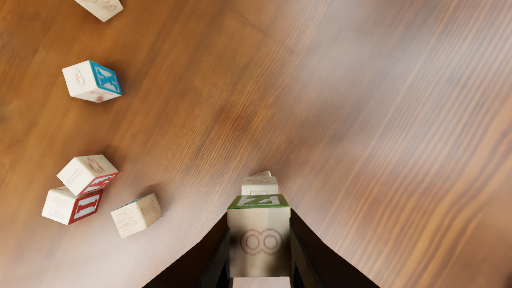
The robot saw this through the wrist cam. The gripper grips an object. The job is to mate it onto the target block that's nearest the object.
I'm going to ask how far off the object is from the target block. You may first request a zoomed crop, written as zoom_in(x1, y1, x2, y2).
zoom_in(190, 140, 330, 280)
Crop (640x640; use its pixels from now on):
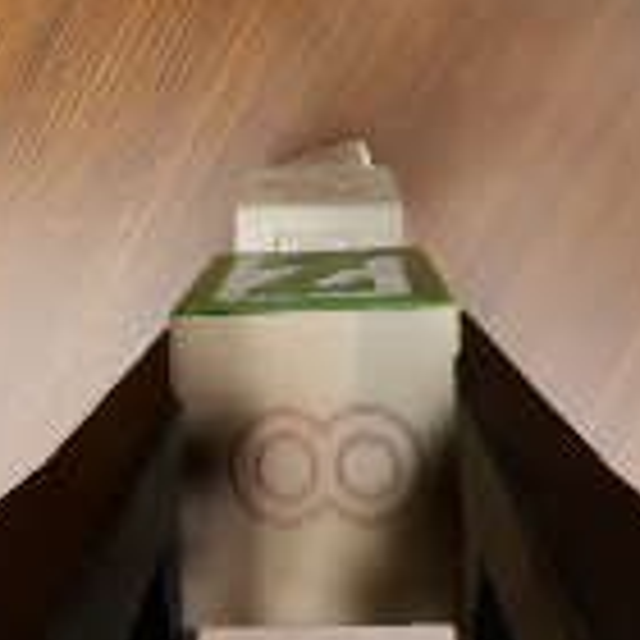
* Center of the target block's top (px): x=321, y=286
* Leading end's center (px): x=323, y=358
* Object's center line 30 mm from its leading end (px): x=318, y=463
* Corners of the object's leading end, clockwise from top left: x=215, y=252, x=423, y=245, x=437, y=468, x=221, y=473
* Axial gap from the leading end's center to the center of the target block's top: 0.0256 m
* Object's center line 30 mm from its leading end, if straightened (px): x=324, y=508
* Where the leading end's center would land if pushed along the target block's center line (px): x=323, y=286
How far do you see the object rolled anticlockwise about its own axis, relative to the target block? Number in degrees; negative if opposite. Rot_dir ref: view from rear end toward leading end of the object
+2
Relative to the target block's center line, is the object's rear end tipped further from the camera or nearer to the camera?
Nearer
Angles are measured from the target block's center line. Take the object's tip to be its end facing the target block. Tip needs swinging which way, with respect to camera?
Toward the camera.
